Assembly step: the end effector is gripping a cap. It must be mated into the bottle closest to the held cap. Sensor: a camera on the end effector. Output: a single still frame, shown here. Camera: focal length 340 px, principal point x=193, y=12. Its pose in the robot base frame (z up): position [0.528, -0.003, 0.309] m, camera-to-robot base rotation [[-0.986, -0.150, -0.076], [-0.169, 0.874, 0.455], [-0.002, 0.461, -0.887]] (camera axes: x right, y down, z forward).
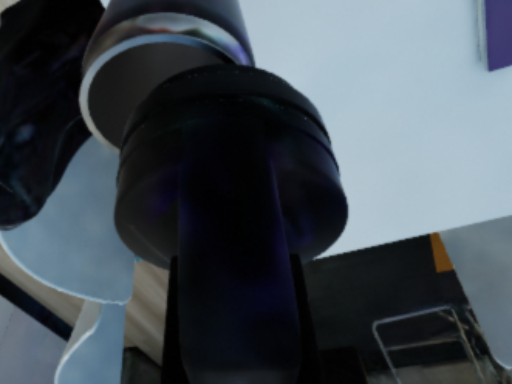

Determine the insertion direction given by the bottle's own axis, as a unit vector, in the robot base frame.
[0.00, 0.00, -1.00]

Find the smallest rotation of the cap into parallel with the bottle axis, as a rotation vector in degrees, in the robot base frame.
[4, 1, 0]

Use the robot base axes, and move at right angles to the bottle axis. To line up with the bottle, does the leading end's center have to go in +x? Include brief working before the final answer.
Move right ≈ -23.4 mm, along [-0.99, -0.17, 0.00]
Move away from the camera ≈ 1.6 mm, along [-0.17, 0.99, 0.00]
x: -23.4 × -0.99 + 1.6 × -0.17 = 22.9 mm
Final answer: Yes

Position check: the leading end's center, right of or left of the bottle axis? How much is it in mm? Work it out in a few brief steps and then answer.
Leading end at x=221, y=129, bottle at x=166, y=108
Gap along the axis ≈ 13.3 mm
Pushed straight in, it lands at x=219, y=106
Its miss has a component of 52.8 px right
Scale that way ≈ 2.25 px/mm
Offset = 52.8 / 2.25 = 23.5 mm
Final answer: 23.5 mm right

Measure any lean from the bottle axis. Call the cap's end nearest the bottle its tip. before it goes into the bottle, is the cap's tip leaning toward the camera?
yes

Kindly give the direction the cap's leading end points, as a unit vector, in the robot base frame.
[0.01, -0.08, -1.00]

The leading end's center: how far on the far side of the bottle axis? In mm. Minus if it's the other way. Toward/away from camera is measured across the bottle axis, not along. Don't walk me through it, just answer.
-1.6

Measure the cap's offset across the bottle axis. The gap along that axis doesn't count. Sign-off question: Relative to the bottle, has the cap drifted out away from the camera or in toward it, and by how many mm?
In toward the camera, 1.6 mm

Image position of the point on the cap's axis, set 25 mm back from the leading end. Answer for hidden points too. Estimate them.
x=226, y=188

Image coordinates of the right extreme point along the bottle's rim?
x=245, y=108

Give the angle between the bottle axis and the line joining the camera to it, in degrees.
43

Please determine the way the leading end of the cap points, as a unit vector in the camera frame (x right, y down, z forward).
[0.00, -0.53, 0.85]

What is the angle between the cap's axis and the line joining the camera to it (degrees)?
51

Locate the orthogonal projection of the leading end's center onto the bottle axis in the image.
x=164, y=131

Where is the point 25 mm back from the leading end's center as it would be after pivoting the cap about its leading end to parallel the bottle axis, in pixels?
x=227, y=185
